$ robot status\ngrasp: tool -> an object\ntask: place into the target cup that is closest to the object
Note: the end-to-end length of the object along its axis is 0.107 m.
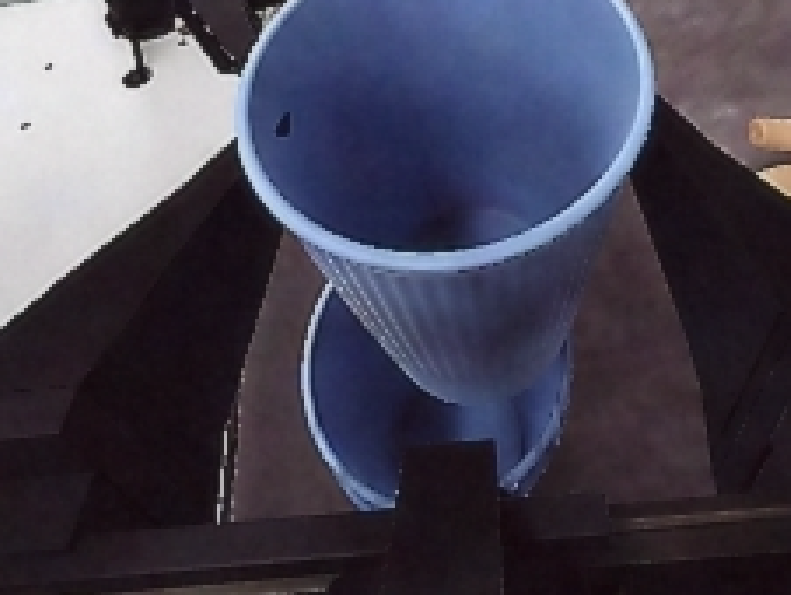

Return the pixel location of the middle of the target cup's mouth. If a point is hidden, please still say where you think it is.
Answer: (439, 337)
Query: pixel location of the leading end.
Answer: (477, 295)
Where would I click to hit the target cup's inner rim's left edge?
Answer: (310, 367)
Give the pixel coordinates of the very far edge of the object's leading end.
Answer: (463, 208)
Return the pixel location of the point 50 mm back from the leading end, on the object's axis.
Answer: (466, 207)
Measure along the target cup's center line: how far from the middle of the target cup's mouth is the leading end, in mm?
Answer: Unclear from this far: probably 0 to 24 mm. A closer look would help.
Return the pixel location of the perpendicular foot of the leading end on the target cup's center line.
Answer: (435, 317)
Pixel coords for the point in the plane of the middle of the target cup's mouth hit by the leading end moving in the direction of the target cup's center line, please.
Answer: (479, 316)
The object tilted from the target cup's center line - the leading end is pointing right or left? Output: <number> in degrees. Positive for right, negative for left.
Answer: 1
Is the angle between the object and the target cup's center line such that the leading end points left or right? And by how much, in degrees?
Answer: right, 1°
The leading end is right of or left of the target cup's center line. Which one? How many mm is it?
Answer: right, 13.3 mm
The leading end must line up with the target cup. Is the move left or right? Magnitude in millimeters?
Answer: left, 13.3 mm
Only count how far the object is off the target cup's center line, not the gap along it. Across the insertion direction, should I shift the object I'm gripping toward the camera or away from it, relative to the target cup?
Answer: I should shift it toward the camera.
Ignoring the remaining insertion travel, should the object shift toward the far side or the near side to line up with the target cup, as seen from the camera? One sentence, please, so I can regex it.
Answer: It should shift toward the near side.
